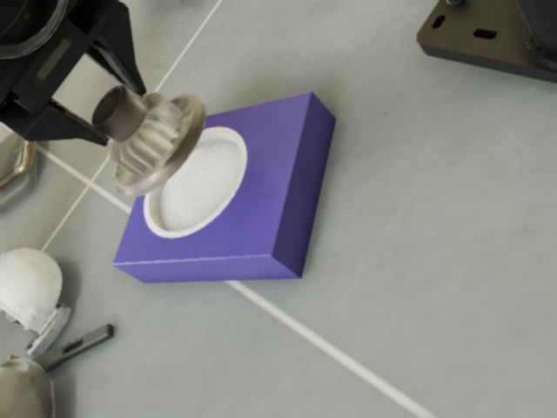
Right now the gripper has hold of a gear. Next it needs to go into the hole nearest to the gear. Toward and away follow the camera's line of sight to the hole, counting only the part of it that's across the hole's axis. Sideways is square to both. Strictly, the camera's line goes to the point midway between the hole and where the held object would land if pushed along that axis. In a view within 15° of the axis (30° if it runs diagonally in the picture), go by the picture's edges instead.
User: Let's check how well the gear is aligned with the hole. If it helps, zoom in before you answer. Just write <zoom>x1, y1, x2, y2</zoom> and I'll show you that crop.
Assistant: <zoom>60, 40, 300, 280</zoom>
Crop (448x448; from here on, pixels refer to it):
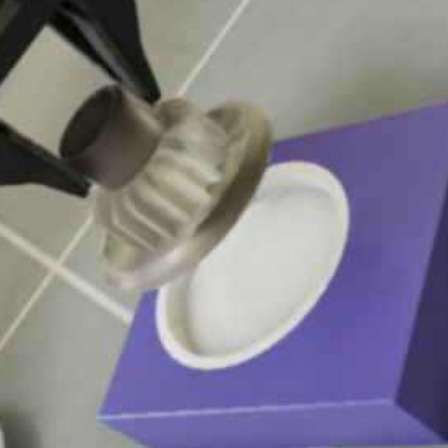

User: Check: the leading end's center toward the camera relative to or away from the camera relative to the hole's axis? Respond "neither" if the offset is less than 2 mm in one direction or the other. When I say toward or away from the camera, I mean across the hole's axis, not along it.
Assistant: Toward

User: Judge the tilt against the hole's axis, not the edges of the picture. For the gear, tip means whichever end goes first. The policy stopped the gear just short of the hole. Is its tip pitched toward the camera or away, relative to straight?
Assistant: Its tip is pitched toward the camera.

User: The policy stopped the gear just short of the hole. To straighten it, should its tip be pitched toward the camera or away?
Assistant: Its tip should be pitched away from the camera.

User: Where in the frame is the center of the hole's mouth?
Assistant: [248, 262]

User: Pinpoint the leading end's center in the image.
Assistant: [191, 201]

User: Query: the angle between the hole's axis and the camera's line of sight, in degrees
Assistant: 54.2°

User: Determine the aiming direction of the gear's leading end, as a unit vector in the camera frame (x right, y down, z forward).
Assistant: [0.63, 0.52, 0.58]
